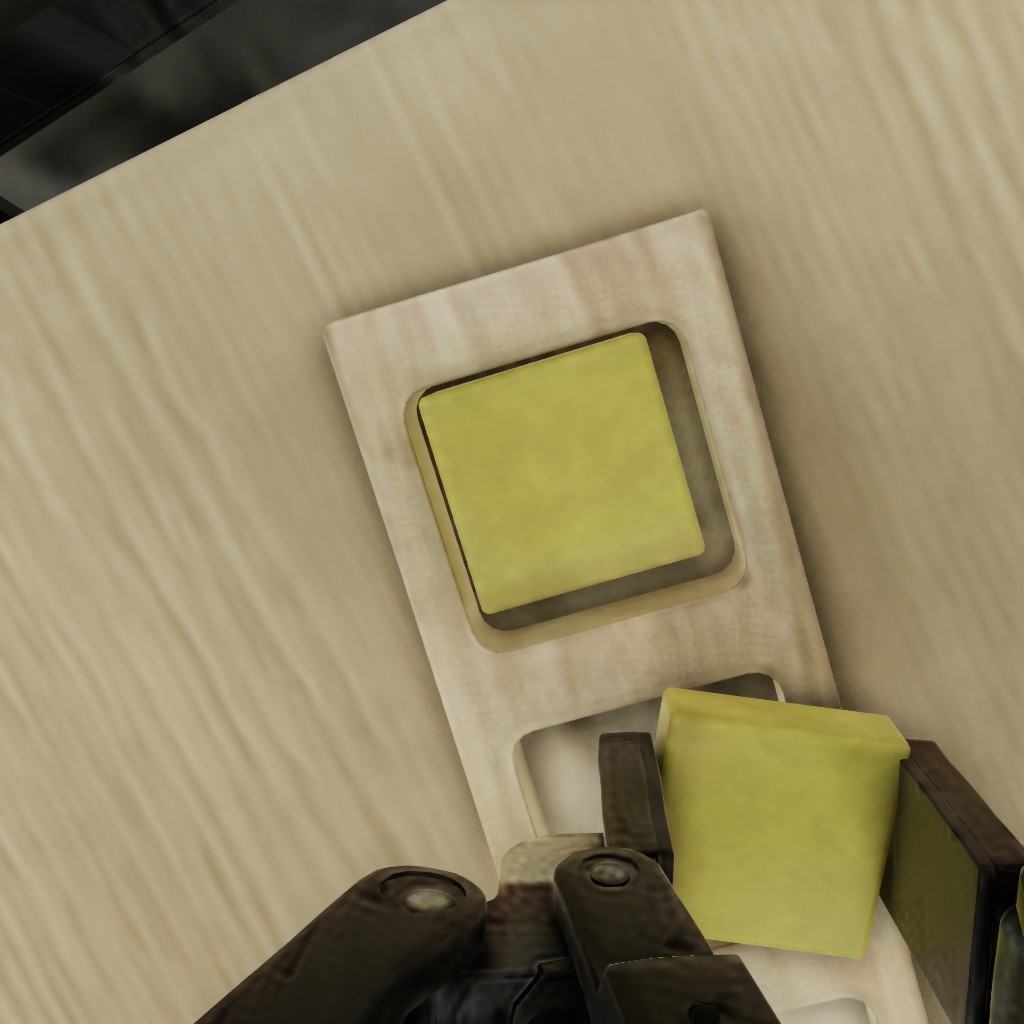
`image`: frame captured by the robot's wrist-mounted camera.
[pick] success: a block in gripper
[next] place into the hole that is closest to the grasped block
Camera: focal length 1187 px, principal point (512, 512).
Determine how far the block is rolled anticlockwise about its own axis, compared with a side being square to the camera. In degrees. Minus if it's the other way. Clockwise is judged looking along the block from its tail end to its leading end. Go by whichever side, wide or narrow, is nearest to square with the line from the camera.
-30
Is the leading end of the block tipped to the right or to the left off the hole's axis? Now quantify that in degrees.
1 degree left
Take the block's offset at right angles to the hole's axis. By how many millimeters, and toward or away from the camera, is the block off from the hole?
1.4 mm toward the camera.
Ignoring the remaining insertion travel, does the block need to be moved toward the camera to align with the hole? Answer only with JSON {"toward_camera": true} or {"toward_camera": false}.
{"toward_camera": false}
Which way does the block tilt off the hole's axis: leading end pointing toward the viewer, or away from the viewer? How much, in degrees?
4 degrees toward
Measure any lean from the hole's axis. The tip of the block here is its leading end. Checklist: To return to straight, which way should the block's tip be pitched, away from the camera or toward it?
The tip should be pitched 4° away from the camera.
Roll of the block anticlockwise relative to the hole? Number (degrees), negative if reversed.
-24
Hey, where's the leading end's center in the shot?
(756, 803)
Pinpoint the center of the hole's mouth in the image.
(676, 828)
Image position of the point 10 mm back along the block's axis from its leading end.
(770, 838)
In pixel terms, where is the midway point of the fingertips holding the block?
(758, 798)
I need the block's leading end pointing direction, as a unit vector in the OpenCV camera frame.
[0.02, -0.22, 0.98]
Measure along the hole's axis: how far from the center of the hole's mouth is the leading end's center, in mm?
1.9 mm
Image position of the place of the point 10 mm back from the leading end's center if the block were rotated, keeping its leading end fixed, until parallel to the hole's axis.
(768, 833)
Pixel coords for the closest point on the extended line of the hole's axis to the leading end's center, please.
(677, 833)
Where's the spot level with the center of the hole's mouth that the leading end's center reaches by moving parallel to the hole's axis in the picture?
(754, 798)
